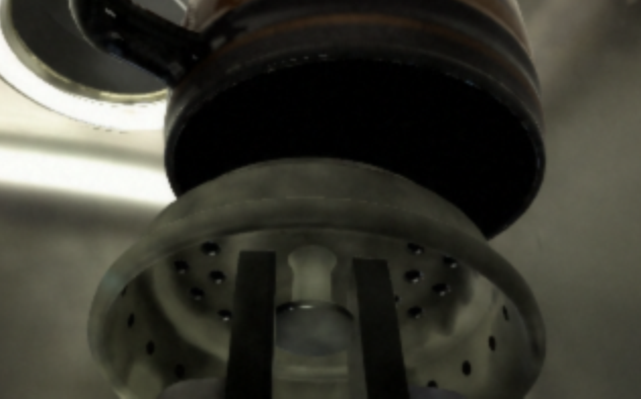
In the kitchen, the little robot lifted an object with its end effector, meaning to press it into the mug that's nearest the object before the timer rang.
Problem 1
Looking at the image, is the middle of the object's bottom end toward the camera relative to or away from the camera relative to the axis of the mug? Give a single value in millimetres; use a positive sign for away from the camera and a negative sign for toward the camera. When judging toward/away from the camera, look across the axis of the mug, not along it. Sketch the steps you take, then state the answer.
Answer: Leading end at [313, 259], mug at [351, 186]
Gap along the axis ≈ 15.7 mm
Pushed straight in, it lands at [314, 196]
Its miss has a component of 10.0 px away from the camera
Scale that way ≈ 2.38 px/mm
Offset = 10.0 / 2.38 = 4.2 mm
Answer: +4.2

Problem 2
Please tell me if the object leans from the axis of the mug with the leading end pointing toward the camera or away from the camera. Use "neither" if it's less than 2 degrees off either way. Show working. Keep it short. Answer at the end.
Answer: If it were straight, the object would be seen about 64° from end-on
It's seen about 53° from end-on
Its back end leans 64 - 53 = 11° toward the camera, so its leading end points away from the camera
Answer: away
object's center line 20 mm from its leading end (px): [311, 349]
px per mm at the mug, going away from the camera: 2.4
